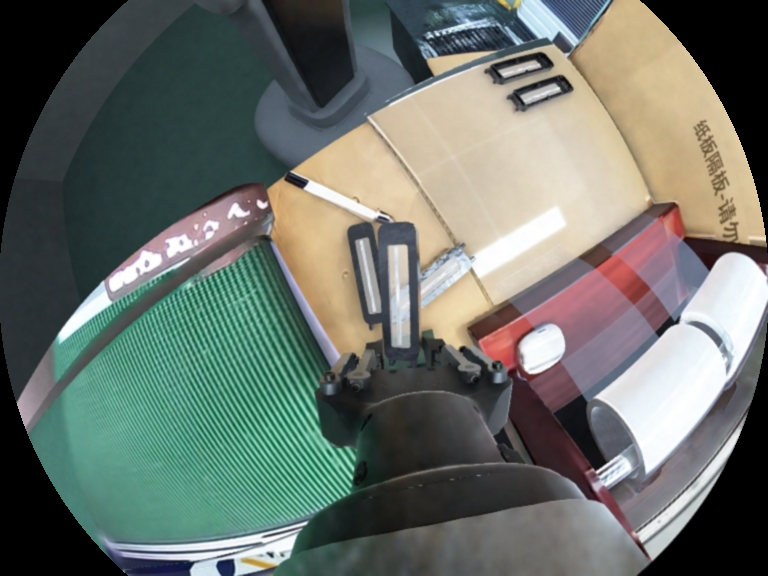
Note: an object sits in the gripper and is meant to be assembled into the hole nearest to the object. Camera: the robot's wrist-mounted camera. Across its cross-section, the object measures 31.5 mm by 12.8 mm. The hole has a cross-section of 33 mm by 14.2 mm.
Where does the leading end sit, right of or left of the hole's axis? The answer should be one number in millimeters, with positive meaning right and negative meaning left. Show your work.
Leading end at (403, 365), hole at (410, 369)
Gap along the axis ≈ 3.9 mm
Pushed straight in, it lands at (404, 368)
Its miss has a component of 5.3 px left
Scale that way ≈ 1.13 px/mm
Offset = 5.3 / 1.13 = 4.7 mm
=> -4.7
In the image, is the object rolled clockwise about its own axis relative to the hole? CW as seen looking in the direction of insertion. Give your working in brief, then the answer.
Across its leading end, its midline runs from (390, 363) to (416, 366)
Matched to the hole, that would run from (389, 365) to (416, 364)
So it's rolled about 11° clockwise
=> Yes
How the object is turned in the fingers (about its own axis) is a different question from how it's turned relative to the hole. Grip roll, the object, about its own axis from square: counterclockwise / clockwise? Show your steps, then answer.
Across its leading end, its midline runs from (390, 363) to (416, 366)
Square in the fingers, that would run from (389, 365) to (416, 364)
So it's rolled about 18° clockwise
=> Clockwise
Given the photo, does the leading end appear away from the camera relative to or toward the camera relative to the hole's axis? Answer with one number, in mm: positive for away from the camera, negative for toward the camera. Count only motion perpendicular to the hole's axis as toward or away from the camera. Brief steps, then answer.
Leading end at (403, 365), hole at (410, 369)
Gap along the axis ≈ 3.9 mm
Pushed straight in, it lands at (404, 368)
Its miss has a component of 2.2 px away from the camera
Scale that way ≈ 0.47 px/mm
Offset = 2.2 / 0.47 = 4.7 mm
=> 4.7
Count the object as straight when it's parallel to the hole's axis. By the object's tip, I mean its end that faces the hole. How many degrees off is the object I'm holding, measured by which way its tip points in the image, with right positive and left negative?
-14°
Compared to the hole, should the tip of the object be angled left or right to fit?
Right.
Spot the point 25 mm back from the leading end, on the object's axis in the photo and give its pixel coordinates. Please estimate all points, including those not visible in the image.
(402, 338)
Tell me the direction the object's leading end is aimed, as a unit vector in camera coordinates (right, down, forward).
[0.05, 0.99, 0.15]
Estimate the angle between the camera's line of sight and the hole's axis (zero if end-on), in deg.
65 degrees
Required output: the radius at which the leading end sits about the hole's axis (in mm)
6.6 mm
